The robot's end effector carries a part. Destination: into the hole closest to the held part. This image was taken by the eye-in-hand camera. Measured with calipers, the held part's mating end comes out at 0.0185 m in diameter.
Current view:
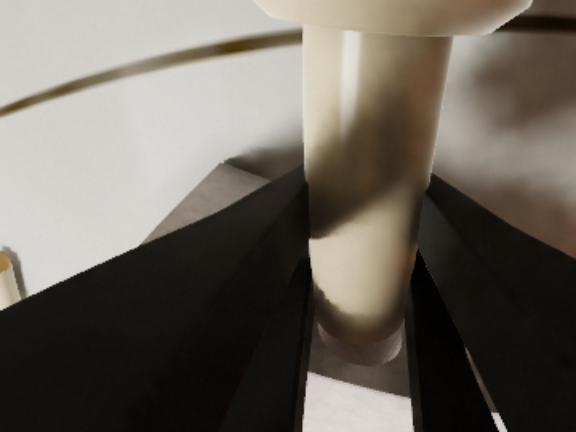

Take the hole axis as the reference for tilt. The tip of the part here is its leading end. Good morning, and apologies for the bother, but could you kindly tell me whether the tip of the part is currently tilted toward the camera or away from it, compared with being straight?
Away
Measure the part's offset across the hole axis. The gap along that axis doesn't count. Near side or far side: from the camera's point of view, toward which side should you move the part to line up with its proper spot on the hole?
Far side
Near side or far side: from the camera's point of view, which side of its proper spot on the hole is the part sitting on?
Near side
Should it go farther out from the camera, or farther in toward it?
Farther out from the camera, 5.9 mm.
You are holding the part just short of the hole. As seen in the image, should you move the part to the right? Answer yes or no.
Yes
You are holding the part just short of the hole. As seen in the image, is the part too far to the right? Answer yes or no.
No
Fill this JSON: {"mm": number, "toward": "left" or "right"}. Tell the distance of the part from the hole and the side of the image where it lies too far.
{"mm": 1.7, "toward": "left"}
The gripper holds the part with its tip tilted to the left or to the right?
The tip is tilted to the right.
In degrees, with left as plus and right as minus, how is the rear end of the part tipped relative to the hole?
+14°
